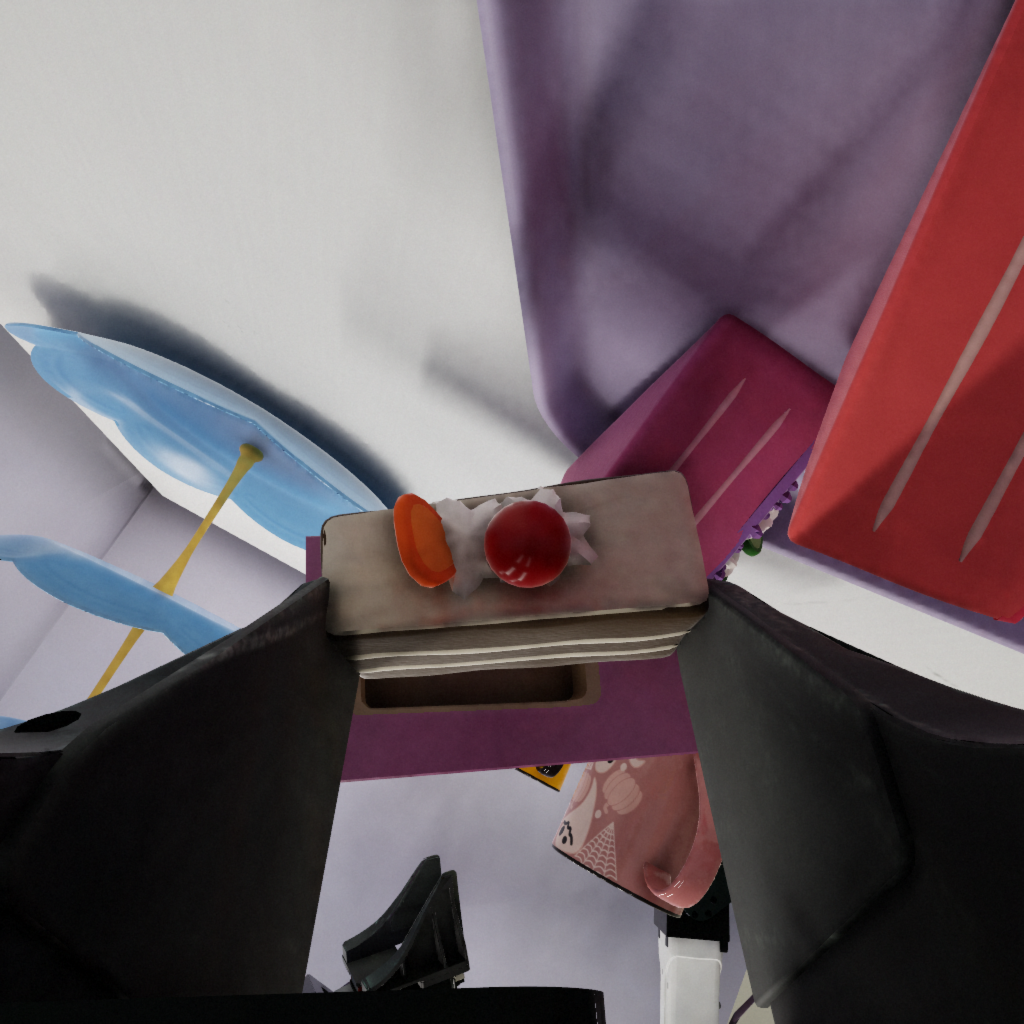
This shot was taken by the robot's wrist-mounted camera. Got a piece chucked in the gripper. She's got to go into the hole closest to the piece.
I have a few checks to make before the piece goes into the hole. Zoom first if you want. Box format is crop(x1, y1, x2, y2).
crop(310, 350, 760, 800)
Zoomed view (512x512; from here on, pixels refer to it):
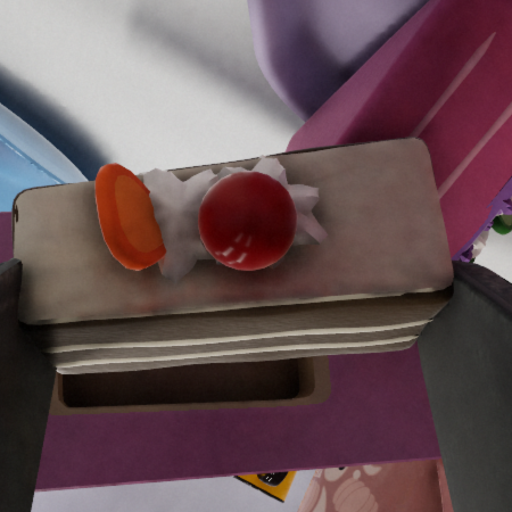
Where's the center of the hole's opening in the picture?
(187, 349)
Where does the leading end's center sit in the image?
(228, 296)
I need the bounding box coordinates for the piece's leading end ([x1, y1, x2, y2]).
[55, 218, 401, 374]
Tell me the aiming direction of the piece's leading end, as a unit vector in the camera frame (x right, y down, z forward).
[-0.01, 0.40, 0.92]
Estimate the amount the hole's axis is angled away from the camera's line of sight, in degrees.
6°
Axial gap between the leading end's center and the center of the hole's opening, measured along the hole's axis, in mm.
Can't tell exactly when looking along the axis: probably 62 to 86 mm. A side view would help.
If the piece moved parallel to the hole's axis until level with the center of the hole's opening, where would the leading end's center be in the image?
(195, 333)
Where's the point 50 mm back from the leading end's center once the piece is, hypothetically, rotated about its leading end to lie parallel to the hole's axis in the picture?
(275, 243)
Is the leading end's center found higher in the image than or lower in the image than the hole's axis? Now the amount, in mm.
Higher, 4.3 mm
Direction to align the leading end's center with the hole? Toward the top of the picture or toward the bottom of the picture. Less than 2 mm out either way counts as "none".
Down
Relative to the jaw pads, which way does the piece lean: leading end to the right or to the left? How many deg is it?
Left, 1°
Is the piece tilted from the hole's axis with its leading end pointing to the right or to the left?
Right
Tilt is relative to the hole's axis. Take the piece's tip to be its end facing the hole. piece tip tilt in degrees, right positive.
7
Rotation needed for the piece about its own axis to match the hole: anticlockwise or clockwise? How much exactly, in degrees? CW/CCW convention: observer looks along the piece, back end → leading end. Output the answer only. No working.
Clockwise, 1°
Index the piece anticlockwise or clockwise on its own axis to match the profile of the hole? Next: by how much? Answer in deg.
Clockwise, 1°
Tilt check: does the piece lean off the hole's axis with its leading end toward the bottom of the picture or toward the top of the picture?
Down
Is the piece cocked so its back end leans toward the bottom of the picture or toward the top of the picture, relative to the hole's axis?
Up
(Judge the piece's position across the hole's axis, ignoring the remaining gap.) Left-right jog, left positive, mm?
2.2 mm
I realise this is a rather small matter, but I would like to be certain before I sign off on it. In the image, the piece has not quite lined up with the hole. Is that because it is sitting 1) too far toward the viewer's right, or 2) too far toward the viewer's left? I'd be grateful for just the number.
1
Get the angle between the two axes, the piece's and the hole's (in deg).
10°
